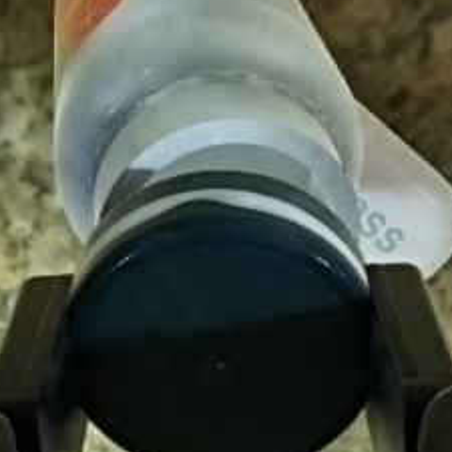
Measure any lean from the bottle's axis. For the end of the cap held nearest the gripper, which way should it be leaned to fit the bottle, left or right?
right

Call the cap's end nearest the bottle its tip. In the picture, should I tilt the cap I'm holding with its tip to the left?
Yes

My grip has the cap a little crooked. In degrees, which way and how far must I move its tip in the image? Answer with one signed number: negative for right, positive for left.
6°

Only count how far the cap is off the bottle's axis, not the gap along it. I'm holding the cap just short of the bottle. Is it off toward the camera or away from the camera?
It's off away from the camera.

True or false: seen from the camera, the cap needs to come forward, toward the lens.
True

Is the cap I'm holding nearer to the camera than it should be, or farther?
It's farther than it should be.

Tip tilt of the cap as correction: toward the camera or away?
As correction, the tip should be tilted 2° toward the camera.

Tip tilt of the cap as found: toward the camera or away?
As found, the tip is tilted 2° away from the camera.

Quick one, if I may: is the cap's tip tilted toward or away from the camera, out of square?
Away

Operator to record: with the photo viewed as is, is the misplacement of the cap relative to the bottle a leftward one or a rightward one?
Leftward

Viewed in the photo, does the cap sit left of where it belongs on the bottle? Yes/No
Yes

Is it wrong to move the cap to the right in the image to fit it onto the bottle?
No
